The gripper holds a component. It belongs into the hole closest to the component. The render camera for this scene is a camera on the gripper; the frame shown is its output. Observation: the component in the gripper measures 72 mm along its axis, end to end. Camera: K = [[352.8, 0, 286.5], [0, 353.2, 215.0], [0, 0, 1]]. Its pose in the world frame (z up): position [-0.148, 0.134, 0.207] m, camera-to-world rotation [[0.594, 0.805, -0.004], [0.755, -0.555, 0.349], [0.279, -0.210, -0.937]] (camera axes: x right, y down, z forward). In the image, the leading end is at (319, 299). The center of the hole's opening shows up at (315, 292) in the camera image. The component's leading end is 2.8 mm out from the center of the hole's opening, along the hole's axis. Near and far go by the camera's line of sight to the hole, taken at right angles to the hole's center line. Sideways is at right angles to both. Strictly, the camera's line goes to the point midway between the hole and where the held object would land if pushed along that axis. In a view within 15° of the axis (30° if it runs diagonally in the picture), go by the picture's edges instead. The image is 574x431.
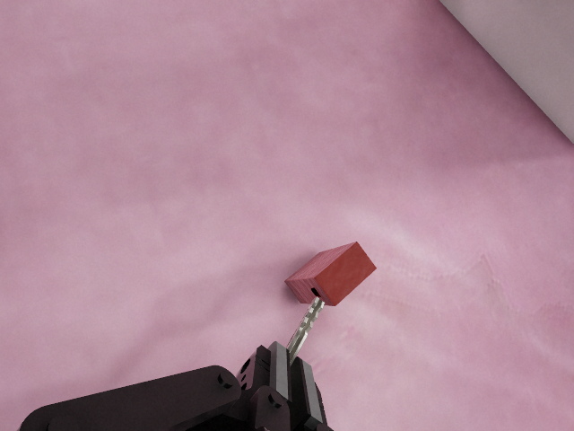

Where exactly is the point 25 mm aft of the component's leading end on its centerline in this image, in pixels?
(292, 347)
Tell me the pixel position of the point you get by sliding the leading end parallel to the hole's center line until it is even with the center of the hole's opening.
(323, 295)
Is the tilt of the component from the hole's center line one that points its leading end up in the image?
Yes
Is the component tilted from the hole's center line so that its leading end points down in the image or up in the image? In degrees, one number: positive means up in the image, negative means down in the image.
18
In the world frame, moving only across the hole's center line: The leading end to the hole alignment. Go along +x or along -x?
-x
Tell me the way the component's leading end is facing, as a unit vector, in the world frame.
[-0.31, 0.95, -0.08]
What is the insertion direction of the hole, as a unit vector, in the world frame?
[0.00, 1.00, 0.00]
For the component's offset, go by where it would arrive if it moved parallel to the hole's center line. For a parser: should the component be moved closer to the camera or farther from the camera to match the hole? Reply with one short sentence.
It should be moved farther from the camera.
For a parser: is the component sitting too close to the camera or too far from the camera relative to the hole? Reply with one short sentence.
It is too close to the camera.
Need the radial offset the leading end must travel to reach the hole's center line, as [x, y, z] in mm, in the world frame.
[-1.8, 0.0, -8.0]
